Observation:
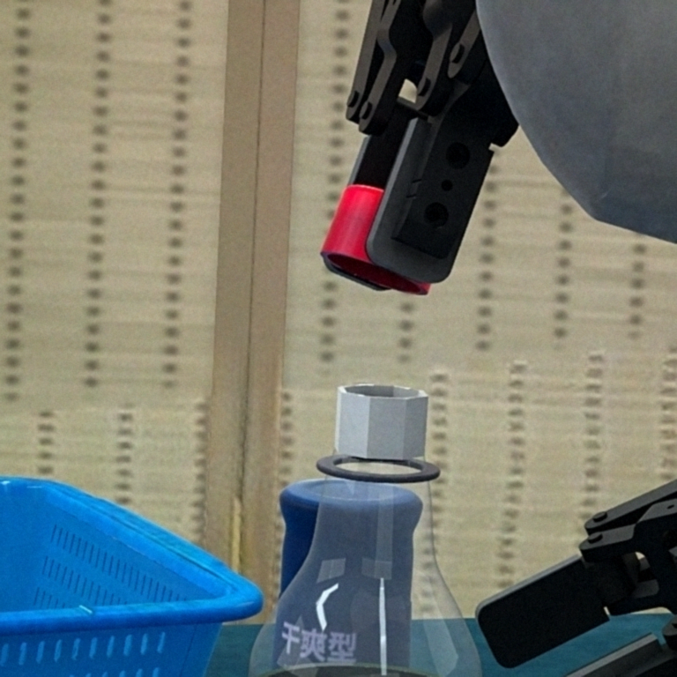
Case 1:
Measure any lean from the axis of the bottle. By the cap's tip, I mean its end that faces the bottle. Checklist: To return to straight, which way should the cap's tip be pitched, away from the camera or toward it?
The tip should be pitched 14.8° away from the camera.
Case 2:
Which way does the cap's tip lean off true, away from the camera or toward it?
Toward
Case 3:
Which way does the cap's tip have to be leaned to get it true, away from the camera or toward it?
Away
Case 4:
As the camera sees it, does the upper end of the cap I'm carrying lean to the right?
Yes
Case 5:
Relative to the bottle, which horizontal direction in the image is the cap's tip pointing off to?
Left
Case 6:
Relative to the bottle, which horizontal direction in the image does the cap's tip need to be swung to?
Right
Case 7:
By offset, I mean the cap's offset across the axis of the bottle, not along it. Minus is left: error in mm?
-4.2 mm
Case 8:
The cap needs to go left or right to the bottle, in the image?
Right
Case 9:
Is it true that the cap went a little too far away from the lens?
No
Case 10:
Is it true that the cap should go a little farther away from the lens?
Yes
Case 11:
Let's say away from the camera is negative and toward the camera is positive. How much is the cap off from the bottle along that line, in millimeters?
+3.7 mm
